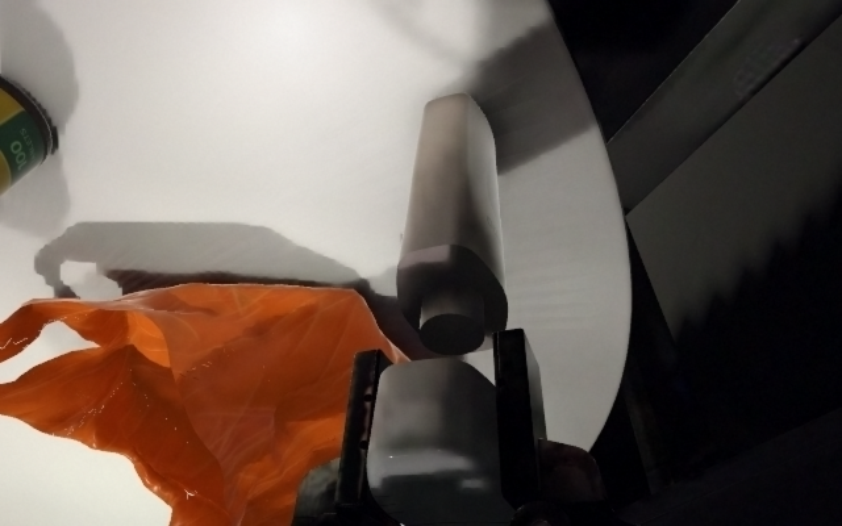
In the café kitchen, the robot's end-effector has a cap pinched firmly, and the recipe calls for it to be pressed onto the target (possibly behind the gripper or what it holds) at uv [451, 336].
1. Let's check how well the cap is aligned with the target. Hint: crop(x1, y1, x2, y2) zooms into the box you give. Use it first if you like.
crop(290, 226, 590, 526)
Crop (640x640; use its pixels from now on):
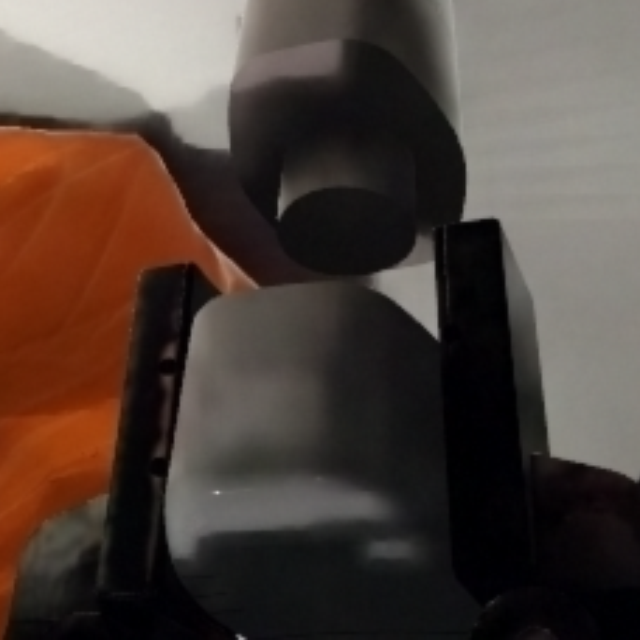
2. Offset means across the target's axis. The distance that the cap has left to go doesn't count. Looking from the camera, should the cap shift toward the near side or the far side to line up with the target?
Near side
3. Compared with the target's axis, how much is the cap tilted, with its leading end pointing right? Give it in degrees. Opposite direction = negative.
0
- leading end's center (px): (338, 403)
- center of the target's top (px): (345, 235)
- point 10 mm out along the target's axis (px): (342, 298)
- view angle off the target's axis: 50°
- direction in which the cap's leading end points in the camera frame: [0.09, -0.68, 0.73]
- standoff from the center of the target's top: 23.3 mm
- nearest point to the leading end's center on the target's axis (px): (337, 395)
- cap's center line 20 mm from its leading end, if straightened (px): (329, 580)
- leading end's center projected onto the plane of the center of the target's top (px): (346, 242)
